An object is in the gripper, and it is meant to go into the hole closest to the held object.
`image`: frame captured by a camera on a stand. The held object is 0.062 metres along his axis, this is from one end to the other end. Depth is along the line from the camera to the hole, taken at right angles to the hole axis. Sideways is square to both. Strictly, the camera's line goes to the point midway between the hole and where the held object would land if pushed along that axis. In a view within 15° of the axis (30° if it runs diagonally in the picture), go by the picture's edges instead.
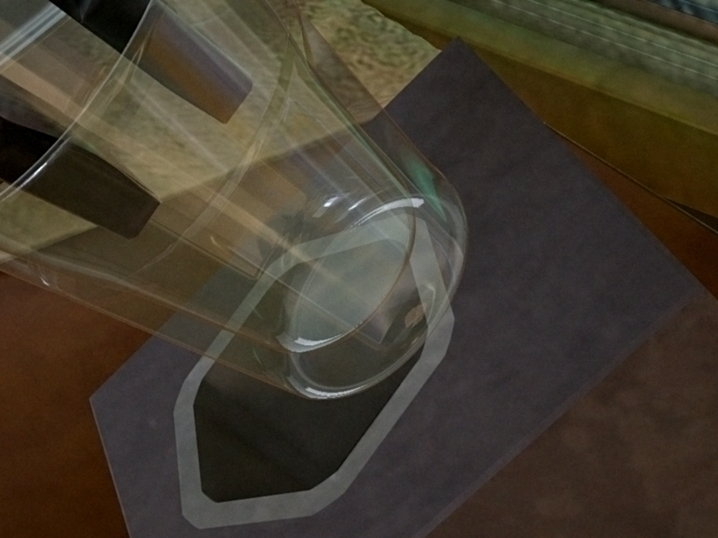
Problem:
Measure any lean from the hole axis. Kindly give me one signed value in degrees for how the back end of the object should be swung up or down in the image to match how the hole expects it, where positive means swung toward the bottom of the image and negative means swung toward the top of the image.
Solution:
-4°
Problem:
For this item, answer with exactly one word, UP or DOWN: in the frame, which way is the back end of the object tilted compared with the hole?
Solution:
DOWN
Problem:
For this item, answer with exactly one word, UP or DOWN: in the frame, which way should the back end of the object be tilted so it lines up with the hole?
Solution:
UP
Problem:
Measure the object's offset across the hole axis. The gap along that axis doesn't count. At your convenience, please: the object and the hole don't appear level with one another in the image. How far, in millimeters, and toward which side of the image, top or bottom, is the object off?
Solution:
Toward the top, 14.9 mm
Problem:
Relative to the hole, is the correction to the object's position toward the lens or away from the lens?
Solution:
Away from the lens
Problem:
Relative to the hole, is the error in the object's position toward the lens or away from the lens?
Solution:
Toward the lens
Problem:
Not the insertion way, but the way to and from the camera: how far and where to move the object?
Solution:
5.9 mm farther from the camera
